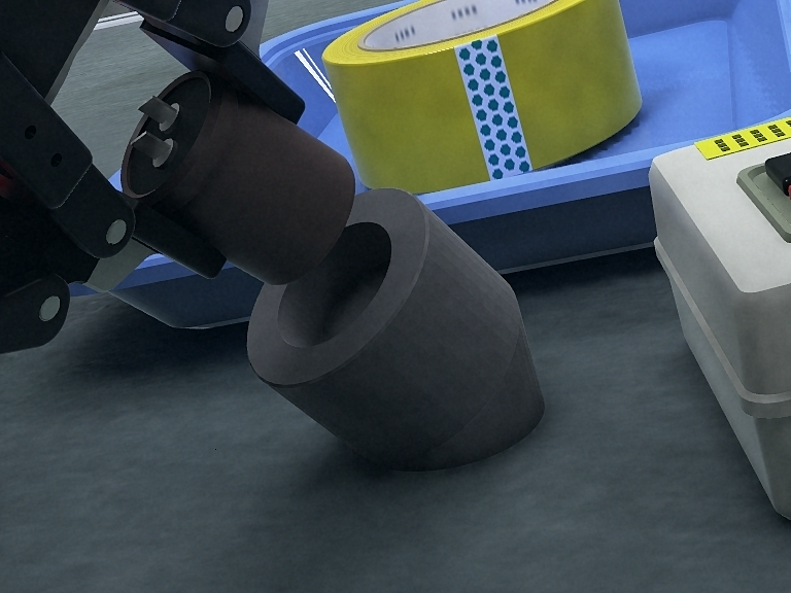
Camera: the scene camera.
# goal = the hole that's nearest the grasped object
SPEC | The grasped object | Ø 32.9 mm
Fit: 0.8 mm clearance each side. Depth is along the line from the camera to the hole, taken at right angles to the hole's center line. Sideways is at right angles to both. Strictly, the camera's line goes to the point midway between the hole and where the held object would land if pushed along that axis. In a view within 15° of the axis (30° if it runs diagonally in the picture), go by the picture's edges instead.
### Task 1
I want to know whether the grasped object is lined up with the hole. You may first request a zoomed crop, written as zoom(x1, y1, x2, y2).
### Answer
zoom(150, 10, 640, 500)
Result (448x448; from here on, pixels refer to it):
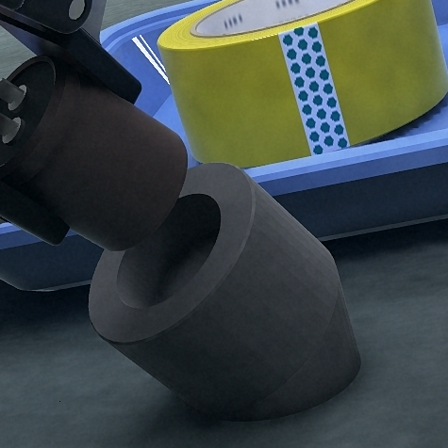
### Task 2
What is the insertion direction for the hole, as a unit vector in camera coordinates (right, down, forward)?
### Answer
[0.63, 0.55, 0.55]
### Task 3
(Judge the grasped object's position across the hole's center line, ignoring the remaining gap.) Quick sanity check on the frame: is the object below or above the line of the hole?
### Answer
Above
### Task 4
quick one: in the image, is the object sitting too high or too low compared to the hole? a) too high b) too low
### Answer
a
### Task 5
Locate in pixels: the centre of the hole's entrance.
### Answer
(167, 249)
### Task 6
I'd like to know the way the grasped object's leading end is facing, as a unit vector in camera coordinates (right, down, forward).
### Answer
[0.71, 0.43, 0.56]
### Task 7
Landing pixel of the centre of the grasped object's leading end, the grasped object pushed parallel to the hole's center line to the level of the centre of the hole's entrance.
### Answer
(189, 233)
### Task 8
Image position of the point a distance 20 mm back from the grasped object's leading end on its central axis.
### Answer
(78, 153)
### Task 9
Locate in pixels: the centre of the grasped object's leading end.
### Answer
(142, 192)
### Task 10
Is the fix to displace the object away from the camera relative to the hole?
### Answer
Yes
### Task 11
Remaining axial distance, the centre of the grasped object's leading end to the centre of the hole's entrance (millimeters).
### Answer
17.6 mm
